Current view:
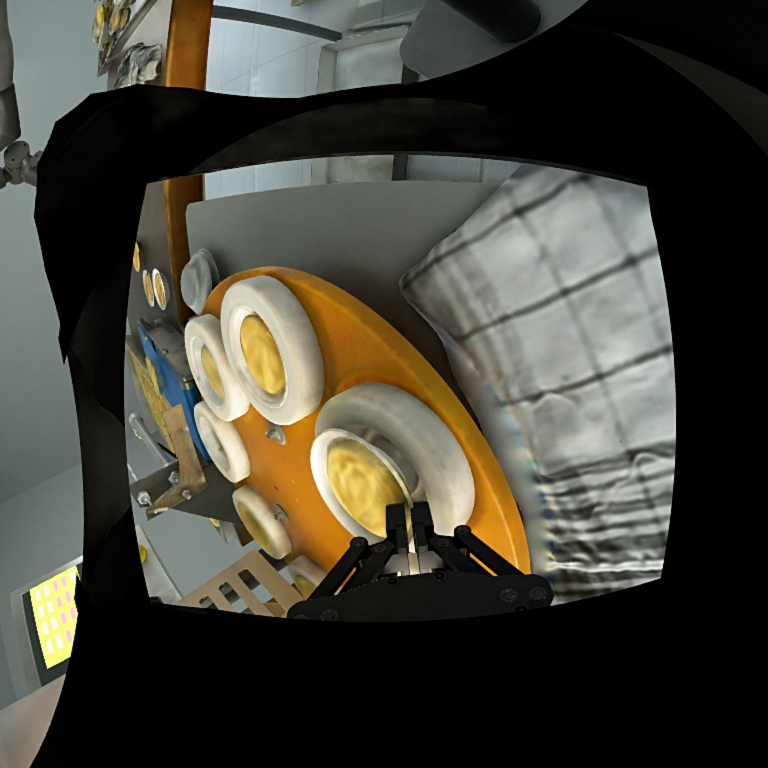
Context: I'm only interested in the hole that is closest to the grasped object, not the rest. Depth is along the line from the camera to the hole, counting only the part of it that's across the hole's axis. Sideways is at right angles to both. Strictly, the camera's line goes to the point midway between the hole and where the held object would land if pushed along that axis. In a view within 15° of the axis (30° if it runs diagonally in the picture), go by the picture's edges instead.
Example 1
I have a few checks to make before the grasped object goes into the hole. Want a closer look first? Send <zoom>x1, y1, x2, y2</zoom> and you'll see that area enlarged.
<zoom>280, 370, 480, 570</zoom>
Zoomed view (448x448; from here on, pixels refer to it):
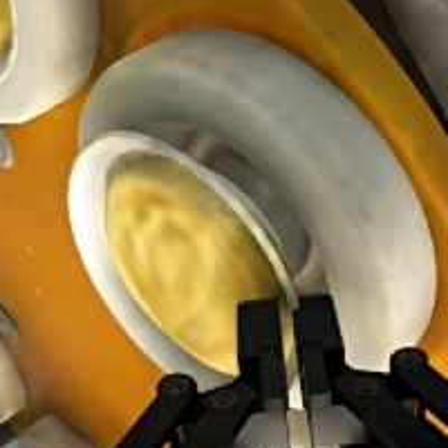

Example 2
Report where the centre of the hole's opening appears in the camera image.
(215, 251)

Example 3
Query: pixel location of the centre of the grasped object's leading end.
(215, 248)

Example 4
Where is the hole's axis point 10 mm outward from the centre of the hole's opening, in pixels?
(187, 272)

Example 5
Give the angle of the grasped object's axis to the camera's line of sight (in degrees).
56°

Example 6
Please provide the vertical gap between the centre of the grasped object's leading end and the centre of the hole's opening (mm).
2 mm

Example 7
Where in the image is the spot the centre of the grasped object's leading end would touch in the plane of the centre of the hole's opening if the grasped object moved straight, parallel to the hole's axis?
(222, 243)

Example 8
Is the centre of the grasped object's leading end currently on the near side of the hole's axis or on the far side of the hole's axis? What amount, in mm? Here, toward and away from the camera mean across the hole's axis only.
near side, 5 mm

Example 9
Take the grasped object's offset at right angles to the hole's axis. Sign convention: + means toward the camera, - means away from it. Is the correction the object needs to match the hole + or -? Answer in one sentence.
The correction is -.

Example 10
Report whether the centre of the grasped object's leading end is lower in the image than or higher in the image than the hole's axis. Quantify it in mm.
higher, 1 mm

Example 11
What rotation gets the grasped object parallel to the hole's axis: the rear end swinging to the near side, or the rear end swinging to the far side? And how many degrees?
far side, 2°

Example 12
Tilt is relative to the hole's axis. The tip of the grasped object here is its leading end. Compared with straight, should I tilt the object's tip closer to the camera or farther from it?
Closer to the camera.
